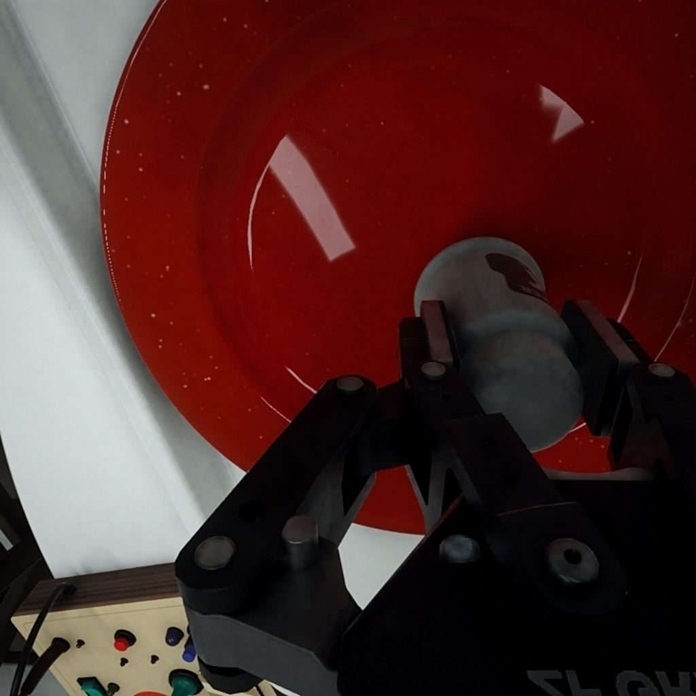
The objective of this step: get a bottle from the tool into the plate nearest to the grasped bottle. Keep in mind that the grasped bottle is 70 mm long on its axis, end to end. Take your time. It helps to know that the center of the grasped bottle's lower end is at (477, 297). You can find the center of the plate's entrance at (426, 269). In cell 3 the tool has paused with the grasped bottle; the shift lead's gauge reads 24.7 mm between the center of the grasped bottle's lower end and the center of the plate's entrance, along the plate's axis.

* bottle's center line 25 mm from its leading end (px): (491, 330)
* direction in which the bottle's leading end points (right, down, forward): [0.03, -0.48, 0.88]
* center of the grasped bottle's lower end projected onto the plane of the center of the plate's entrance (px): (475, 274)
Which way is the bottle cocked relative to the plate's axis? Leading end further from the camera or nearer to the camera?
nearer
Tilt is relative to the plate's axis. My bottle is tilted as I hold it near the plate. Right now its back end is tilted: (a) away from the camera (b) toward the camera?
a
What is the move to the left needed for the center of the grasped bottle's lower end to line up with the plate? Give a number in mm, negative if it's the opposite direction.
18.9
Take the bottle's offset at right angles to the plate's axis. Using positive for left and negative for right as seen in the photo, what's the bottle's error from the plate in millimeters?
-18.9 mm
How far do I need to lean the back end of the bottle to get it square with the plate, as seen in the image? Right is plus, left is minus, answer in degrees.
-7°
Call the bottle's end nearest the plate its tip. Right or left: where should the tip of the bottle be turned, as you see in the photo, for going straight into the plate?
right
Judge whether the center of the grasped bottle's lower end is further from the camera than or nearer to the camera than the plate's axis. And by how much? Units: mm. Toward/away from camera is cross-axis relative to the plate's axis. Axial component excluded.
2.6 mm further
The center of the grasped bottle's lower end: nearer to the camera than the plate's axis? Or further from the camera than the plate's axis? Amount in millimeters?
2.6 mm further
